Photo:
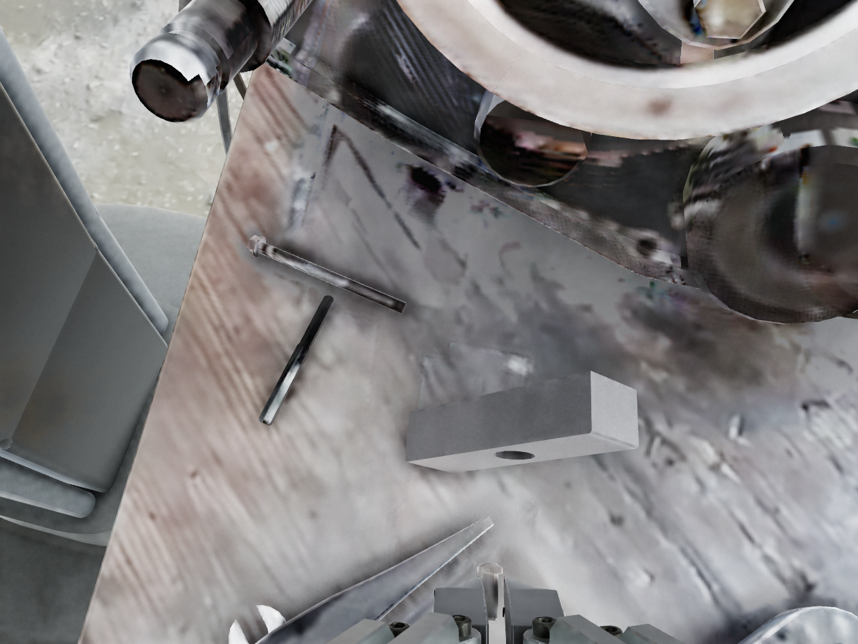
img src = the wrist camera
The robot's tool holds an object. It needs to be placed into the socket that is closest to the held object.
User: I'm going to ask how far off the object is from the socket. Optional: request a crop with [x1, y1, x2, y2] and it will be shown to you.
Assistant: [380, 394, 630, 644]
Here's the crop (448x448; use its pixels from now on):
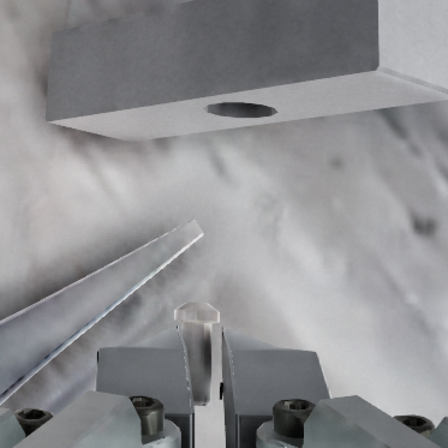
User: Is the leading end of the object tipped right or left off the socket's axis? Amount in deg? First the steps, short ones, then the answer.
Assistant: Leading end at (196, 302)
10 mm back along its center line: (196, 367)
If it were straight, that would be at (194, 366)
The difference has a component of 1.5 px right
At about 6.14 px/mm, that's 1.5 / 6.14 = 0.2 mm
Its back end leans asin(0.2 / 10) = 1° that way, so its leading end points left
Final answer: Left, 1 deg
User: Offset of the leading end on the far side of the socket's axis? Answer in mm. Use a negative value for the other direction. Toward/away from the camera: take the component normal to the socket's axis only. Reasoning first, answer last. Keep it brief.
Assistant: Leading end at (196, 302), socket at (240, 110)
Gap along the axis ≈ 33.1 mm
Pushed straight in, it lands at (202, 105)
Its miss has a component of 3.2 px toward the camera
Scale that way ≈ 1.2 px/mm
Offset = 3.2 / 1.2 = 2.7 mm
Final answer: -2.7
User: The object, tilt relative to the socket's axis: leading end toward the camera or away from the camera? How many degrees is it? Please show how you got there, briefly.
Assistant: If it were straight, the object would be seen about 86° from end-on
It's seen about 87° from end-on
Its back end leans 87 - 86 = 1° away from the camera, so its leading end points toward the camera
Final answer: Toward, 1 deg
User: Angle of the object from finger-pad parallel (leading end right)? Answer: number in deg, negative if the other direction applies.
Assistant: 1
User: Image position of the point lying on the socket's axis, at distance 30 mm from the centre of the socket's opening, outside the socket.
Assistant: (236, 287)
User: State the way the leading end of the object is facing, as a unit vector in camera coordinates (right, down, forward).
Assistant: [0.04, -0.93, 0.36]
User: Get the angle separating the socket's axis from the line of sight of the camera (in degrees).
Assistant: 78 deg
